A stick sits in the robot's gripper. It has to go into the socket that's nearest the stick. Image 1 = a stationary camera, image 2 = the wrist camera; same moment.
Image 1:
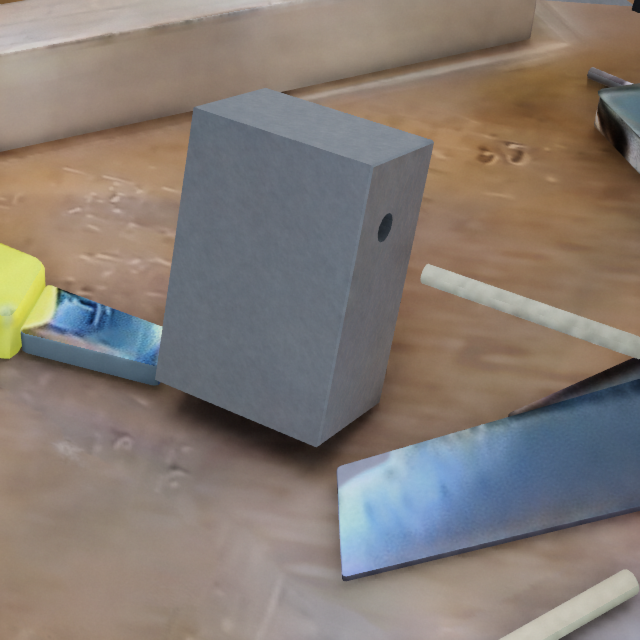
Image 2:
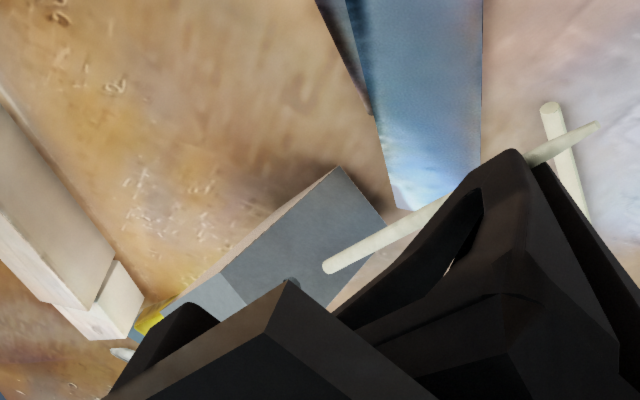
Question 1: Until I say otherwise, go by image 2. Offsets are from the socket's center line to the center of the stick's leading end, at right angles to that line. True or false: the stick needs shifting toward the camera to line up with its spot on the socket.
True
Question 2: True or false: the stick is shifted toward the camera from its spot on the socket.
False
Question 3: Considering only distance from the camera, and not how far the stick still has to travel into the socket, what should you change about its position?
Move it closer to the camera
